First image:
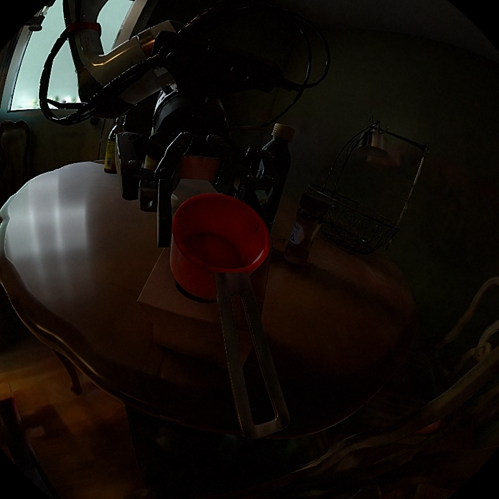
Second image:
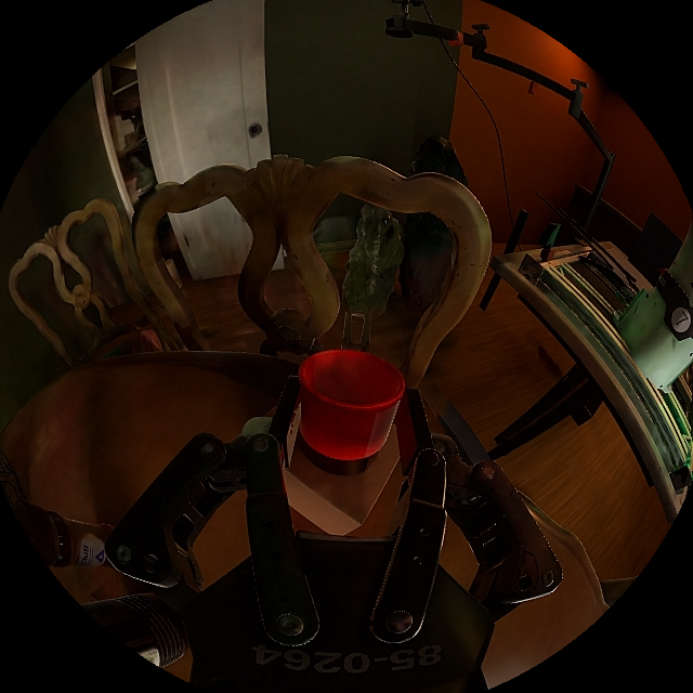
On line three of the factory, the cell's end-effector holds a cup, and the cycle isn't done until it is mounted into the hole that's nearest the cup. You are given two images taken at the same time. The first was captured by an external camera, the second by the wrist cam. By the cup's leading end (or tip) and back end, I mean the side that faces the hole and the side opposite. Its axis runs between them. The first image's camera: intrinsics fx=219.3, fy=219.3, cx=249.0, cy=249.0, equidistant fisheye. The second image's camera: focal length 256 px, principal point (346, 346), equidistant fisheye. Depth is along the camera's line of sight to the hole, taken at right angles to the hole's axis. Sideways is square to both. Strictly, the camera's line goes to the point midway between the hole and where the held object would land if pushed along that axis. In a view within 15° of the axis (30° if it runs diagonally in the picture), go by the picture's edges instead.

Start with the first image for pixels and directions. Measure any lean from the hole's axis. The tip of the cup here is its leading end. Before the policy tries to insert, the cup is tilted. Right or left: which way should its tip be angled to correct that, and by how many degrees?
Right, 15 degrees
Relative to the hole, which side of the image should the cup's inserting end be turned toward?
Right
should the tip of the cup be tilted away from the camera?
no
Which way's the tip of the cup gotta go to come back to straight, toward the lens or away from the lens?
Toward
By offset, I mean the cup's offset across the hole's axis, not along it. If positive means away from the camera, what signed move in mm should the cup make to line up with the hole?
+1.4 mm
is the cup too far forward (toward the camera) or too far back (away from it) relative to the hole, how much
too far forward, 1.4 mm
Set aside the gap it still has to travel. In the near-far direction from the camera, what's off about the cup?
It's too near the camera.
